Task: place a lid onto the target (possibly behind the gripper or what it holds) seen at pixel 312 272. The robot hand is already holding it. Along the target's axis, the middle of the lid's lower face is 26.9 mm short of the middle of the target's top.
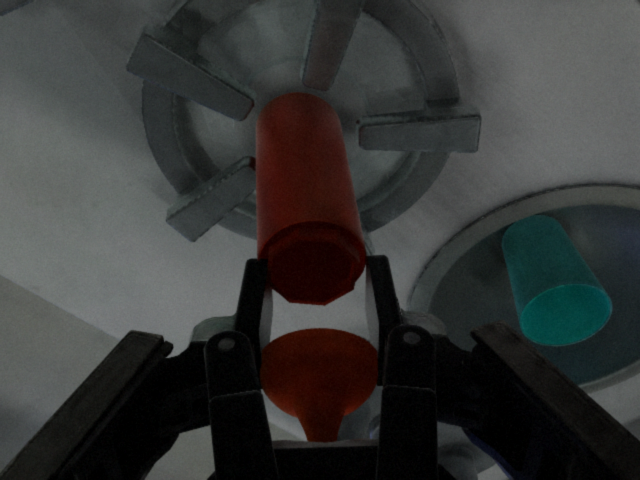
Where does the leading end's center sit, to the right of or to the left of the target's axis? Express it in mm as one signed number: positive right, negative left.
1.7
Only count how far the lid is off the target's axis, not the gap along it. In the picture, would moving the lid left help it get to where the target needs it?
Yes
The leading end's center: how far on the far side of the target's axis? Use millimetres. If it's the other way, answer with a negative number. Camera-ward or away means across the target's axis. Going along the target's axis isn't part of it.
11.1
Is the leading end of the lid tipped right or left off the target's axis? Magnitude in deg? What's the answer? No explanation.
right, 1°
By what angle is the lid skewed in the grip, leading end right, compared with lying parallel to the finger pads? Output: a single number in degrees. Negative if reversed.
1
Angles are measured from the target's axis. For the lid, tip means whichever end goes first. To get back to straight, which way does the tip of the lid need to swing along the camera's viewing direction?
Away from the camera
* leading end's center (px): [318, 364]
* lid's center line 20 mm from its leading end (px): [318, 428]
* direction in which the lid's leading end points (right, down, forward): [0.00, -0.69, 0.72]
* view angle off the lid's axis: 55°
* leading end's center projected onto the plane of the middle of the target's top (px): [318, 298]
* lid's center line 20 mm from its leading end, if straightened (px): [319, 425]
